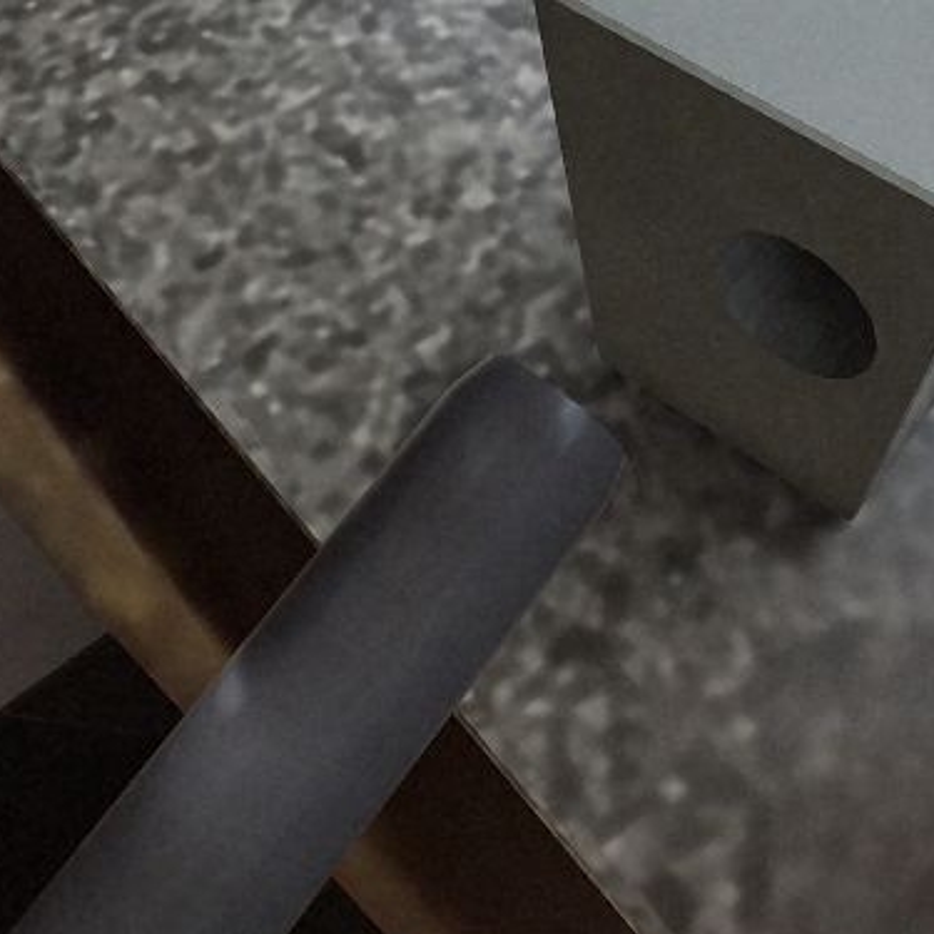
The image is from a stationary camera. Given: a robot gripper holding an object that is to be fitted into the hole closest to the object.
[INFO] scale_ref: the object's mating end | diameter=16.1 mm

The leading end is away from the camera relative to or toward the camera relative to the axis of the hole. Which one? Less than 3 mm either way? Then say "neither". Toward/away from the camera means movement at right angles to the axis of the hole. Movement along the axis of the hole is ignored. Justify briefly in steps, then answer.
Leading end at [560, 407], hole at [791, 309]
Gap along the axis ≈ 21.5 mm
Pushed straight in, it lands at [710, 231]
Its miss has a component of 5.3 px toward the camera
Scale that way ≈ 5.89 px/mm
Offset = 5.3 / 5.89 = 0.9 mm
Final answer: neither
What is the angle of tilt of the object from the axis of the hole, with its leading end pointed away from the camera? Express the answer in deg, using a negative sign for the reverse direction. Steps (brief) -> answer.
If it were straight, the object would be seen about 74° from end-on
It's seen about 81° from end-on
Its rear end leans 81 - 74 = 7° away from the camera, so its leading end points toward the camera
Final answer: -7
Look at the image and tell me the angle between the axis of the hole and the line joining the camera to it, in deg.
60 degrees
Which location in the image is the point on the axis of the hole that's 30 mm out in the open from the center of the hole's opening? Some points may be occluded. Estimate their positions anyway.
[589, 563]
